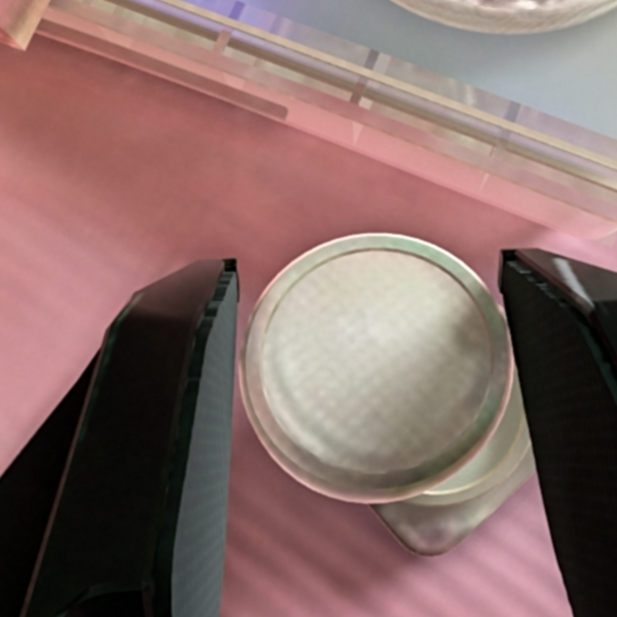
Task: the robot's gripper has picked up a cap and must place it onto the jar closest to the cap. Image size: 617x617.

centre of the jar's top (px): (436, 400)
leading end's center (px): (374, 368)
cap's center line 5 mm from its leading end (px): (377, 357)
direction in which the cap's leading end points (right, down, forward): [-0.04, 0.51, 0.86]
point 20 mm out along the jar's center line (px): (449, 401)

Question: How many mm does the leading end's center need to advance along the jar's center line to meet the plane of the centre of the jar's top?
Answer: Can't tell exactly when looking along the axis: probably 6 to 19 mm. A side view would help.
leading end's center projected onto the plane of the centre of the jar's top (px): (374, 371)
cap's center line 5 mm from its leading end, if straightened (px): (374, 367)

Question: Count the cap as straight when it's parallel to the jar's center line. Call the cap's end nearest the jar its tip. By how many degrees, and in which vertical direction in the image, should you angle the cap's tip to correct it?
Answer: 13° up

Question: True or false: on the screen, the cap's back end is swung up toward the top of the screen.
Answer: True

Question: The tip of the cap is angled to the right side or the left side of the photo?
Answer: It is angled to the left side.

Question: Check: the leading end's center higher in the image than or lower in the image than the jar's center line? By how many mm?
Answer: higher, 3.6 mm
